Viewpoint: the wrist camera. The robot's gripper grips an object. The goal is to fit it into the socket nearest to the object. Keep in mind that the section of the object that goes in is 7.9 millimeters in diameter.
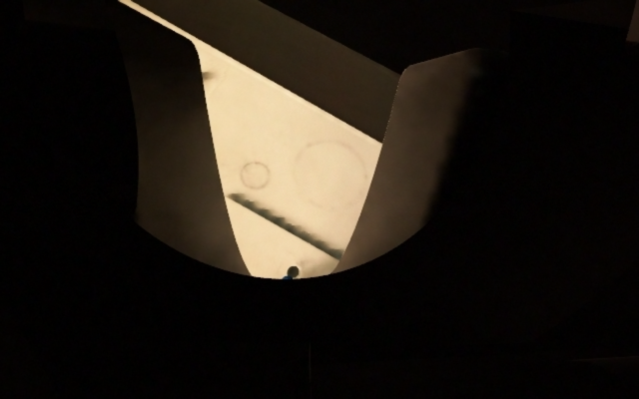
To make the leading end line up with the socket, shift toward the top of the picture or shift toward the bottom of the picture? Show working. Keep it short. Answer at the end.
Leading end at [287, 281], socket at [293, 272]
Gap along the axis ≈ 16.3 mm
Pushed straight in, it lands at [286, 279]
Its miss has a component of 7.0 px toward the bottom of the picture
Scale that way ≈ 1.55 px/mm
Offset = 7.0 / 1.55 = 4.5 mm
Answer: Up
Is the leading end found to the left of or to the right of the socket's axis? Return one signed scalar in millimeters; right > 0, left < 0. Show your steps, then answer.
Leading end at [287, 281], socket at [293, 272]
Gap along the axis ≈ 16.3 mm
Pushed straight in, it lands at [286, 279]
Its miss has a component of 6.7 px left
Scale that way ≈ 1.49 px/mm
Offset = 6.7 / 1.49 = 4.5 mm
Answer: -4.5
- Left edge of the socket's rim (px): [287, 272]
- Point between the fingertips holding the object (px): [287, 288]
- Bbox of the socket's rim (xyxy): [287, 266, 300, 279]
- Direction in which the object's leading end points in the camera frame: [-0.16, 0.01, 0.99]
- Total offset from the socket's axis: 6.4 mm
